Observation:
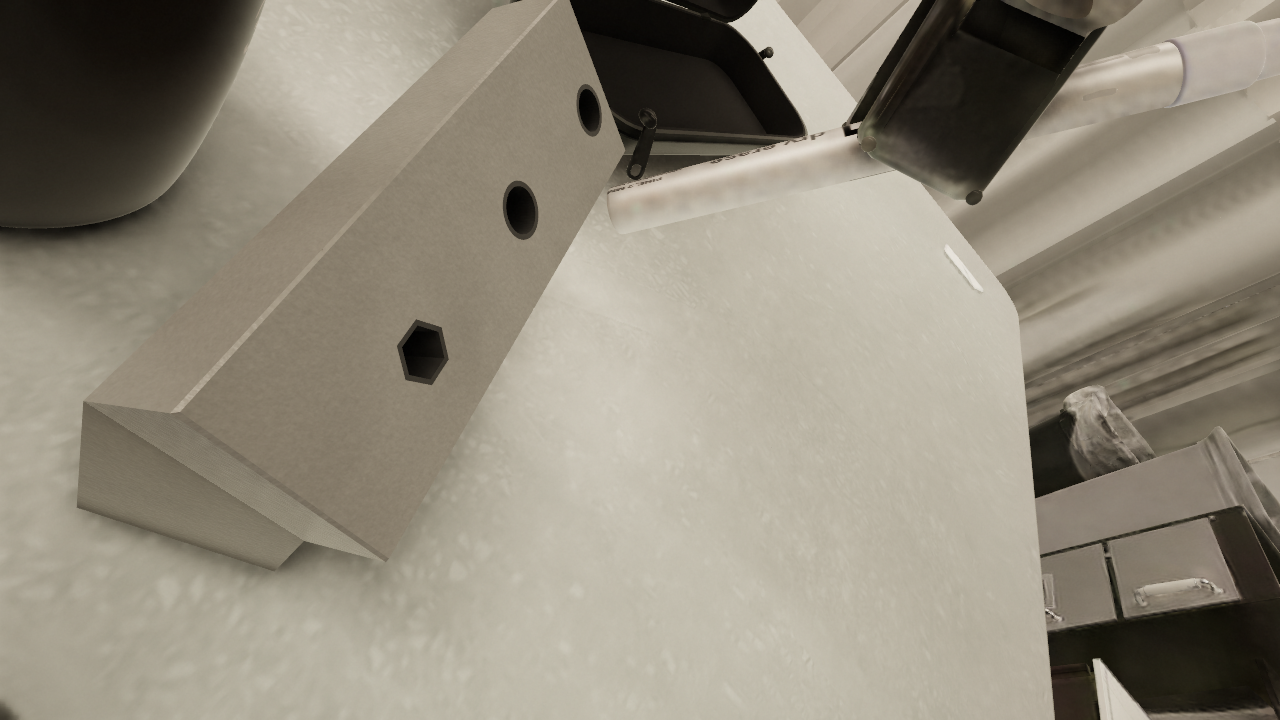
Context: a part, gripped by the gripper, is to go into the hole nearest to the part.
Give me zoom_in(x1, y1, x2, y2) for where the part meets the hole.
zoom_in(440, 70, 800, 430)
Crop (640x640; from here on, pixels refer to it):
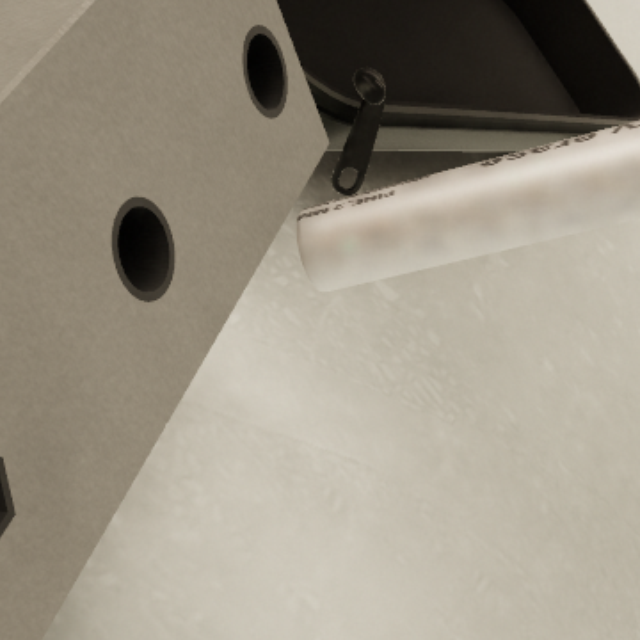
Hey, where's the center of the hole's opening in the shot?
x=144, y=249
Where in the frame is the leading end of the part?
x=309, y=251
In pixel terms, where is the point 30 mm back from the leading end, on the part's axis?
x=558, y=189
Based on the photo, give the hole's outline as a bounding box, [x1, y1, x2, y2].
[117, 206, 169, 292]
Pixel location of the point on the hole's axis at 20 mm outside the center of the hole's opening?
x=278, y=238
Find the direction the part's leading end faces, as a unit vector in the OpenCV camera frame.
[-0.94, 0.16, 0.29]
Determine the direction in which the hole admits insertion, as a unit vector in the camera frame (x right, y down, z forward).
[-0.90, -0.04, 0.44]
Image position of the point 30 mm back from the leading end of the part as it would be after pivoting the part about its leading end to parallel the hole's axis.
x=553, y=232
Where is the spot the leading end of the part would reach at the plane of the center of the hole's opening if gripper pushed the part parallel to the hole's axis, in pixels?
x=147, y=264
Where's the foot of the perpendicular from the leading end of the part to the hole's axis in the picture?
x=307, y=236
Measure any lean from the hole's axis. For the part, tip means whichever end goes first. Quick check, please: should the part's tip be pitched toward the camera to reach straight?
No
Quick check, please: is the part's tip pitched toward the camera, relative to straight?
Yes
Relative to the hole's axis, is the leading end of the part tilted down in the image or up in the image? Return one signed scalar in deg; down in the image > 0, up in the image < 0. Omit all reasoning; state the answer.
9
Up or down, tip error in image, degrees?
Down 9°
